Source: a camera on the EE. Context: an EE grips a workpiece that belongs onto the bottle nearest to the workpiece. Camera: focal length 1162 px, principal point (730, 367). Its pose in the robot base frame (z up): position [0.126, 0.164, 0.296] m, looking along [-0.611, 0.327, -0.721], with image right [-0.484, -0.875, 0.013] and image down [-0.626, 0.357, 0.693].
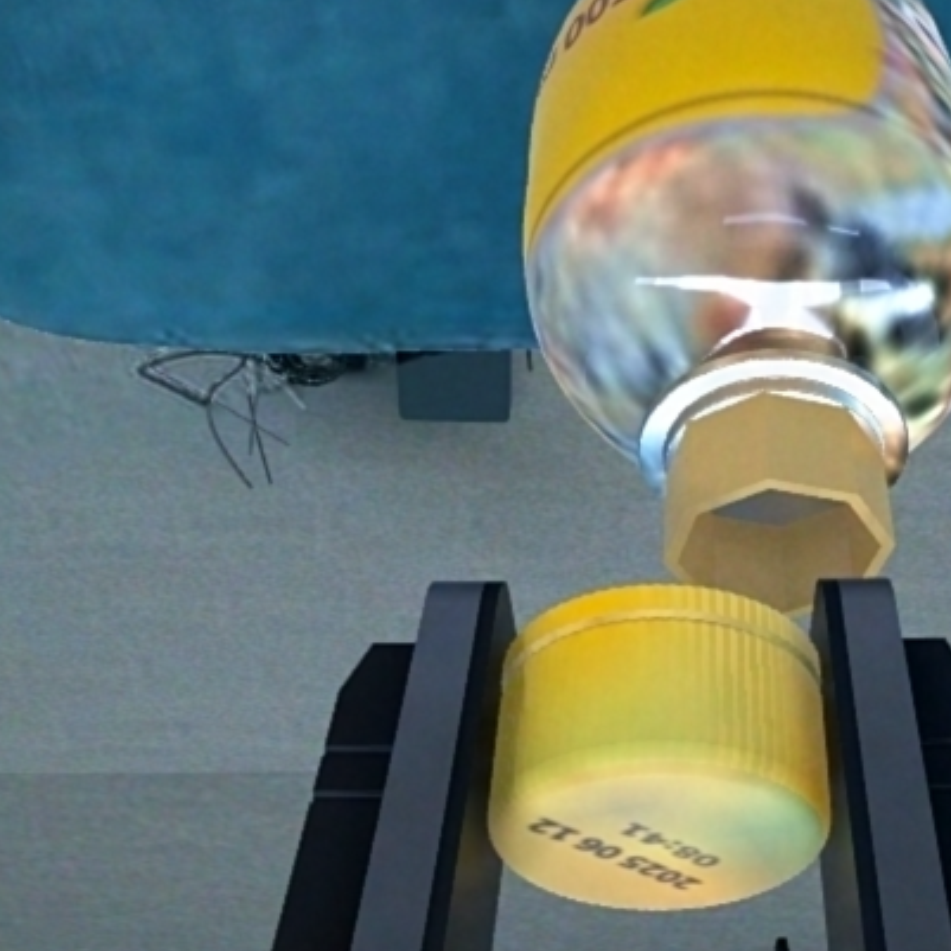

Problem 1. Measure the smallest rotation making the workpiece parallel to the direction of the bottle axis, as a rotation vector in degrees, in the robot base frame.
[-1, 0, 0]
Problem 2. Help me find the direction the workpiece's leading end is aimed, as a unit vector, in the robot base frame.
[0.00, 0.01, -1.00]
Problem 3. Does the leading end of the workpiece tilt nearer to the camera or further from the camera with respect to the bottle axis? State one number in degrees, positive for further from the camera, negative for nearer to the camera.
0
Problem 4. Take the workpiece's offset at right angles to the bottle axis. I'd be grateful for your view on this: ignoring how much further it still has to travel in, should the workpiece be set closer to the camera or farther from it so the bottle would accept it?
farther
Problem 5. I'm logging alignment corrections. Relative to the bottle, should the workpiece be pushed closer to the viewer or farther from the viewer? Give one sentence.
It should be pushed farther from the viewer.
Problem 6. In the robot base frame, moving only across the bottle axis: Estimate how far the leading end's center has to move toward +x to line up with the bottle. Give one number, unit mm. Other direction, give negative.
-9
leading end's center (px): (663, 676)
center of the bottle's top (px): (778, 554)
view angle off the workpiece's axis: 58°
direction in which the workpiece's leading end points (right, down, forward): [-0.03, -0.69, 0.72]
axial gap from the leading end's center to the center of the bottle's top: 17 mm
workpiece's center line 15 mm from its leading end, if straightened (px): (658, 826)
